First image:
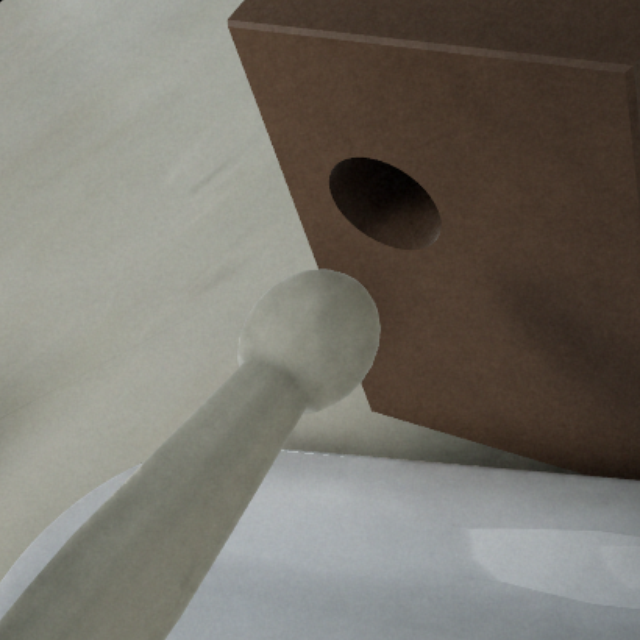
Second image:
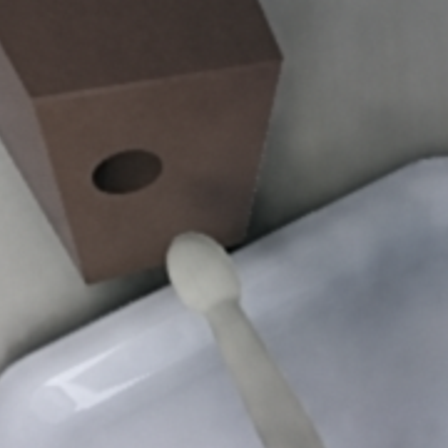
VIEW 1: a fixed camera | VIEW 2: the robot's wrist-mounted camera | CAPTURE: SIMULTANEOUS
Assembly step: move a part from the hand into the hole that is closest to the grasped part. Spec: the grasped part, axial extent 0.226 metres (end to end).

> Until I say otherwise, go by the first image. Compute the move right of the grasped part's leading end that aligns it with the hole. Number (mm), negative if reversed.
-3
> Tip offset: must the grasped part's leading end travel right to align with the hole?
no
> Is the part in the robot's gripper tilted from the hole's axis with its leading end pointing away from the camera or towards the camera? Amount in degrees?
2 degrees away
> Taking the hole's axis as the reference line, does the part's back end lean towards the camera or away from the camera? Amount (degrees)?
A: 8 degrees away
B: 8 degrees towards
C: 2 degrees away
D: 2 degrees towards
D
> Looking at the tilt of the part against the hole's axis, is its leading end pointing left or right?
right
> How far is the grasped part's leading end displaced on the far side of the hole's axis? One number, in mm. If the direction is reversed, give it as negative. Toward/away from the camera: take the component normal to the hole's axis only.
-4
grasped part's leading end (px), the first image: (351, 287)
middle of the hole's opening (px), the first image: (384, 204)
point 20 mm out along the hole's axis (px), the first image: (303, 318)
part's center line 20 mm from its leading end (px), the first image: (258, 406)
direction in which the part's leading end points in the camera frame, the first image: [0.54, -0.71, 0.46]
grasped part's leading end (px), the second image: (183, 236)
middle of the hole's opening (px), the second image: (128, 173)
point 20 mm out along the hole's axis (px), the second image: (178, 267)
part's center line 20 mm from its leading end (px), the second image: (229, 323)
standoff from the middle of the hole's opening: 15 mm
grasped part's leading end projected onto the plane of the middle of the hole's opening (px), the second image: (146, 165)
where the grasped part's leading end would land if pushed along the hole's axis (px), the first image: (410, 202)
